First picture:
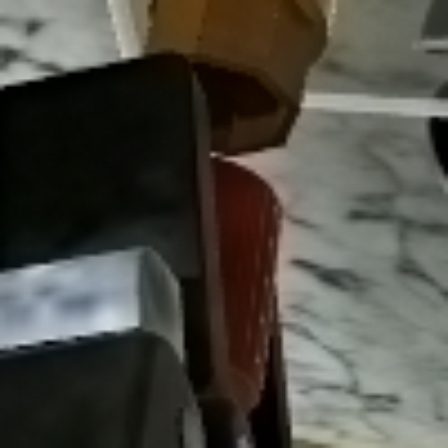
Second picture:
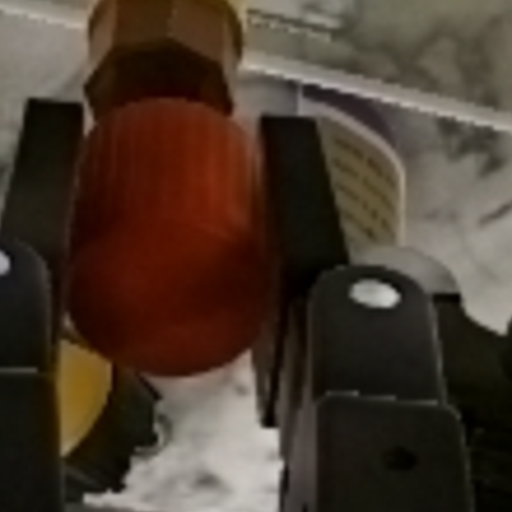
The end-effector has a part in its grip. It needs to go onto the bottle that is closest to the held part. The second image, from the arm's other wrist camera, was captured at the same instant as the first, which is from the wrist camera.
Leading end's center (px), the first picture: [173, 212]
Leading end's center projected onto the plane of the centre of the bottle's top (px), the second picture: [175, 119]
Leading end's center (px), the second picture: [170, 181]
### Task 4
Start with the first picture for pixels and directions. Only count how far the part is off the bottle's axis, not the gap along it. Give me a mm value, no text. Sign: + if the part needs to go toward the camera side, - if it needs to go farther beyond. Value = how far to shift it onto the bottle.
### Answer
3.3
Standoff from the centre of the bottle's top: 11.9 mm
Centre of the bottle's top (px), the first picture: [214, 108]
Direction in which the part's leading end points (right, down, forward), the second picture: [-0.03, -0.52, 0.85]
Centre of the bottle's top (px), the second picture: [158, 99]
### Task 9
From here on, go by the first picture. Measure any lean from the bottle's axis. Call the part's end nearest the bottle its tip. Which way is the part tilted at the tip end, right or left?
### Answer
Left
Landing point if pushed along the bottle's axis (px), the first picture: [194, 121]
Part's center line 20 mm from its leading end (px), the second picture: [166, 284]
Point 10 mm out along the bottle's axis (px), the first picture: [197, 185]
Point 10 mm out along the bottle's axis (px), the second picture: [153, 151]
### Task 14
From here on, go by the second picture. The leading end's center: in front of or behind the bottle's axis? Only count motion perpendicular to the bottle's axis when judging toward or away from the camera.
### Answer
Behind
